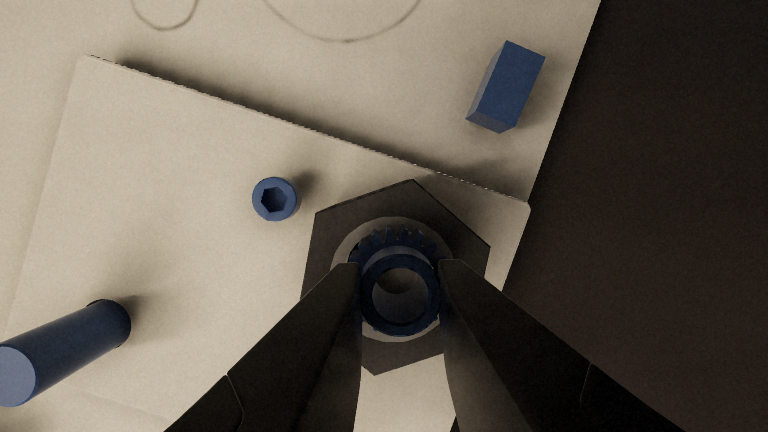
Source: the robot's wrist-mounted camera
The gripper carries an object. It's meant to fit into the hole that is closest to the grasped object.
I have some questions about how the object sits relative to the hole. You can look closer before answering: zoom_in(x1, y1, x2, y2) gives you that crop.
zoom_in(280, 180, 490, 390)
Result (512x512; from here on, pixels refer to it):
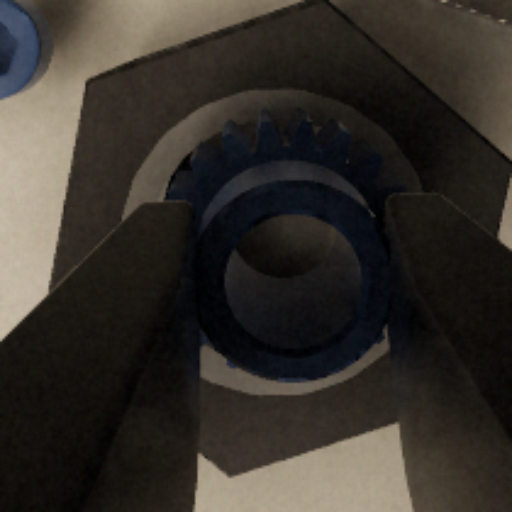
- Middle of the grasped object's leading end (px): (283, 224)
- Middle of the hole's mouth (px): (276, 244)
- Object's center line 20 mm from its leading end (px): (293, 281)
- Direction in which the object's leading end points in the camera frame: [-0.01, -0.08, 1.00]
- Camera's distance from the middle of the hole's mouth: 9.9 cm
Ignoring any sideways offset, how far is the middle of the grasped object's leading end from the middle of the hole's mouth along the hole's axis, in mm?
Hard to tell from nearly end-on: roughly 0 to 4 mm. A look from the side would settle it.
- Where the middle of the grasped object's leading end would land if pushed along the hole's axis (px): (283, 221)
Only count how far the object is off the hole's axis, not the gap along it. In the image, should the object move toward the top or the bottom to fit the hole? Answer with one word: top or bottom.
bottom
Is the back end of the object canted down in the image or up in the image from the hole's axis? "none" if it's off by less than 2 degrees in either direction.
none
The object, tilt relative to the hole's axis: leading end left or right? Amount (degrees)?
Left, 1 degree
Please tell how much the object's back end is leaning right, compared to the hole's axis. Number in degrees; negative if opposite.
1
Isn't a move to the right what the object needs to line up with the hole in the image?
No
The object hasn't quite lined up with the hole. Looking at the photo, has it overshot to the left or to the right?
It has overshot to the right.
